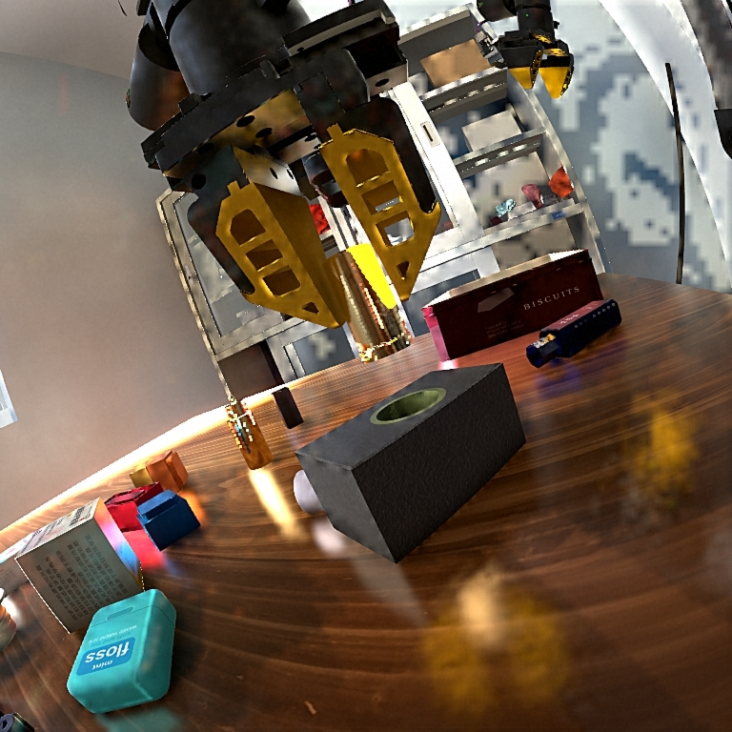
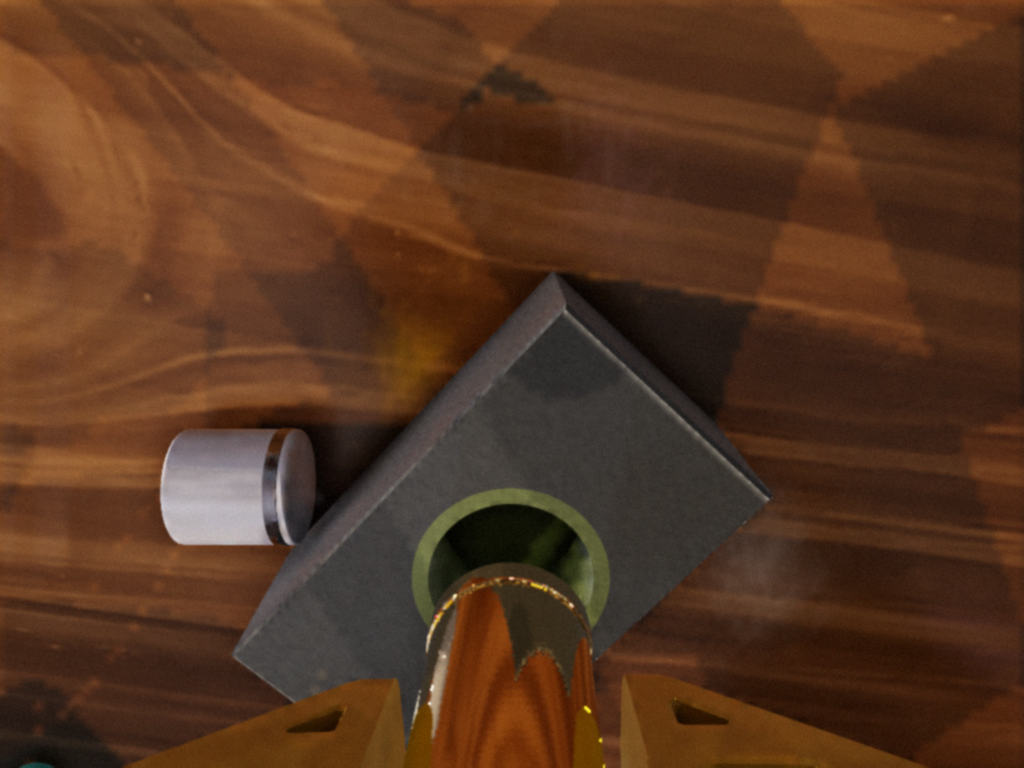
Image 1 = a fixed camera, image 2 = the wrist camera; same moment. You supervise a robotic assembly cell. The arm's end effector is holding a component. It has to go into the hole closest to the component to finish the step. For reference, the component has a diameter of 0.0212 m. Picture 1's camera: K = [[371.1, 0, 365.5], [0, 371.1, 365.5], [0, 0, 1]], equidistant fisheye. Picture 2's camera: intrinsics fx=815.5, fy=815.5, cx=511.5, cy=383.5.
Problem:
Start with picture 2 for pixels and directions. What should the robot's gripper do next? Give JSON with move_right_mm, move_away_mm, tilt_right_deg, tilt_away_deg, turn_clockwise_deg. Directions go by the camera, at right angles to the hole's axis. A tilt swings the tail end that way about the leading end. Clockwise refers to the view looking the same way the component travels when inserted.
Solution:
{"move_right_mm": 0.1, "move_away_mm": 3.5, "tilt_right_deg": 1, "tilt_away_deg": 1, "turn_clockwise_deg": 0}
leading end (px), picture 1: (388, 352)
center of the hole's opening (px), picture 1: (407, 405)
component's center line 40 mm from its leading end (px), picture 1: (347, 256)
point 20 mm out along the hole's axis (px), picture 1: (388, 357)
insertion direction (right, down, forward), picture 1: [0.38, 0.92, 0.14]
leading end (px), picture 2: (510, 635)
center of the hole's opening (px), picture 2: (510, 580)
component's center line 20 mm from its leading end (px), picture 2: (506, 737)
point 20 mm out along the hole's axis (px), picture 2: (510, 654)
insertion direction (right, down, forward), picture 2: [0.00, -0.26, 0.97]
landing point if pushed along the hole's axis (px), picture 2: (510, 560)
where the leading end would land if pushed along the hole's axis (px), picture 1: (408, 402)
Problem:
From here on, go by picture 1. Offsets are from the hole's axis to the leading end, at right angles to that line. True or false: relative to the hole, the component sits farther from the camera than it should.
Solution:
True
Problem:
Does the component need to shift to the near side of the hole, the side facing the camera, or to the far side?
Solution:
near
